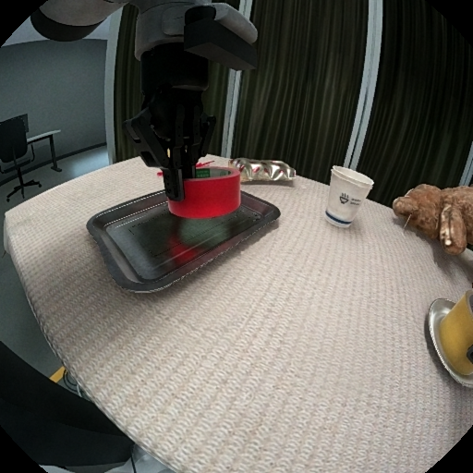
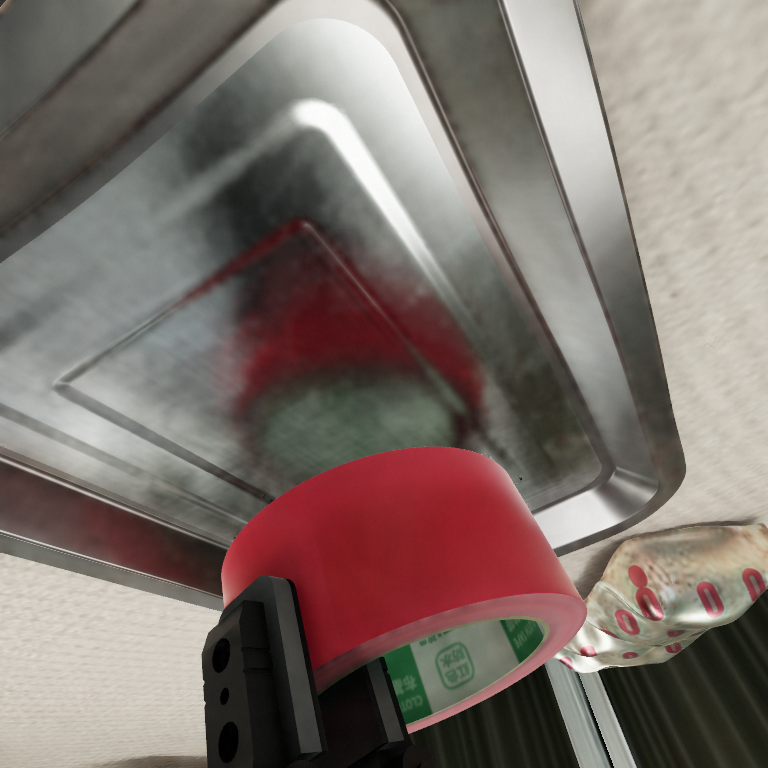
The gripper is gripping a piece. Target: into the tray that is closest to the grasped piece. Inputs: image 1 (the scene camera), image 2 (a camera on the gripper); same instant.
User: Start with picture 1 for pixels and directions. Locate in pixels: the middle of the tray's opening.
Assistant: (185, 213)
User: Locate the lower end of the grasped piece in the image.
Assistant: (204, 203)
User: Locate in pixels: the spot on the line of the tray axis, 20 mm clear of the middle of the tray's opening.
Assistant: (185, 200)
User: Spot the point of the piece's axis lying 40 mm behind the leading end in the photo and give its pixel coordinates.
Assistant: (202, 175)
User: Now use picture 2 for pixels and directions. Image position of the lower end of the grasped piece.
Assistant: (378, 547)
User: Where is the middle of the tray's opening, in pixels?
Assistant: (354, 479)
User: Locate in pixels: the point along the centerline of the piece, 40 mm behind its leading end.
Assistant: (419, 671)
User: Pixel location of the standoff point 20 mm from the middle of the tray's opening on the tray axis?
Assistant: (364, 539)
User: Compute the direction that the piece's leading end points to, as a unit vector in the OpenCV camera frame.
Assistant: [-0.30, -0.66, 0.69]
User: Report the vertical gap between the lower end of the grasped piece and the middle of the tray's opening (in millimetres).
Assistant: 11 mm
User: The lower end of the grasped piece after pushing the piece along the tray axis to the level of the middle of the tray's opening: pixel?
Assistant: (372, 519)
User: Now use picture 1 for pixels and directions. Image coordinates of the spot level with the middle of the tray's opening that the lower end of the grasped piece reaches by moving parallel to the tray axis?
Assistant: (204, 210)
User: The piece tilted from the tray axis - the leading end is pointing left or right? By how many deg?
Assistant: right, 4.8°
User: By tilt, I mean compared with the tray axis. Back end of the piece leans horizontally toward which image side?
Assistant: Left
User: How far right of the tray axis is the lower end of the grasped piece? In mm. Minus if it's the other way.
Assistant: 27
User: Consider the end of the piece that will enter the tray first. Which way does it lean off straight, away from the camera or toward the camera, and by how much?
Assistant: Toward the camera, 6.0°
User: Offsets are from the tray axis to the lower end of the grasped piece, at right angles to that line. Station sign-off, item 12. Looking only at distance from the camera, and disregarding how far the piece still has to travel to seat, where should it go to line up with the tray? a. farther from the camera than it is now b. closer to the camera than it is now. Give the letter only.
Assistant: b
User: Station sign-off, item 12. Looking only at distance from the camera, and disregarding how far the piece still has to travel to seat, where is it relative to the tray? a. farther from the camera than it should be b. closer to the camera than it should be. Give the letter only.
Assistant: a
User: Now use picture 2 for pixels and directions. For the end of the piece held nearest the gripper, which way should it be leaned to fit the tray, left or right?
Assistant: left
